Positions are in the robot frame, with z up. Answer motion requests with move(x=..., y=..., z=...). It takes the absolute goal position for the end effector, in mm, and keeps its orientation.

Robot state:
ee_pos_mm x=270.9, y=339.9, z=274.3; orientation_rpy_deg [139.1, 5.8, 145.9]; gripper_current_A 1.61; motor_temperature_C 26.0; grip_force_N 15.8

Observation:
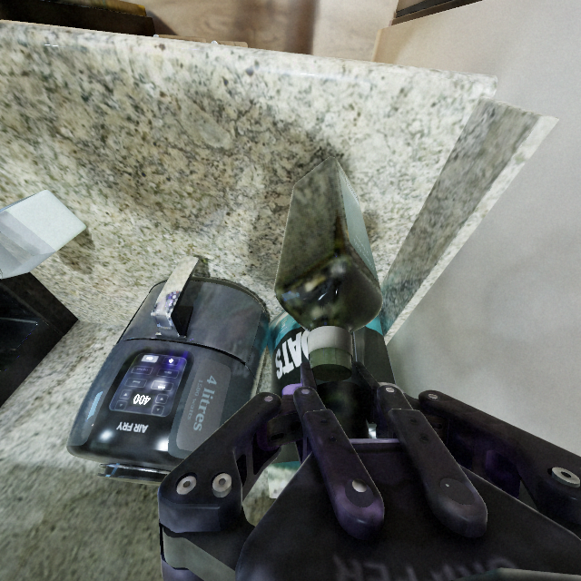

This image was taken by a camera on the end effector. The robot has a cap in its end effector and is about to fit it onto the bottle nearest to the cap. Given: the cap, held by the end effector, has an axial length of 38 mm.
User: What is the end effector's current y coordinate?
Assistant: 339.9 mm
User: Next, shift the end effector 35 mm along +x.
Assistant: move(x=305.9, y=339.9, z=274.3)
